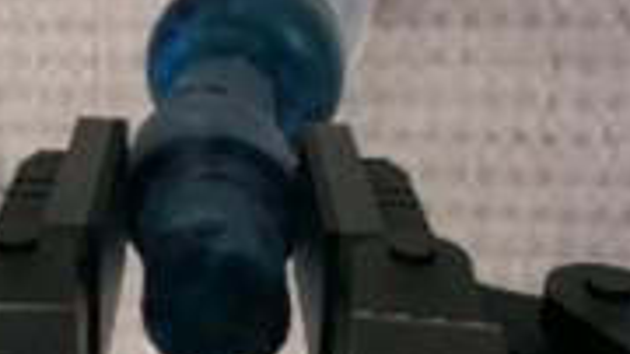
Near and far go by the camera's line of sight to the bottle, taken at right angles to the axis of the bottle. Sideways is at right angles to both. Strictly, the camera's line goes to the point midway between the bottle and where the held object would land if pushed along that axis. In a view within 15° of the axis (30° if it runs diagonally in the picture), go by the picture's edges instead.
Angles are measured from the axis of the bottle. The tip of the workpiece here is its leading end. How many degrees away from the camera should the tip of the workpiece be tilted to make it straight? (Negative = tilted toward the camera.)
-6.0°
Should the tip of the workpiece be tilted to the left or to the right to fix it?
The tip should be tilted to the right.
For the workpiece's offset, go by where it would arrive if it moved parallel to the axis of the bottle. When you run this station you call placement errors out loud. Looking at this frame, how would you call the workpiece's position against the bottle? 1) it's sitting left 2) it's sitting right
2
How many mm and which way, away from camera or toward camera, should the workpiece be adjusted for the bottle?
5 mm away from the camera.
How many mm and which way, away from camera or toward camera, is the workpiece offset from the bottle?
5 mm toward the camera.
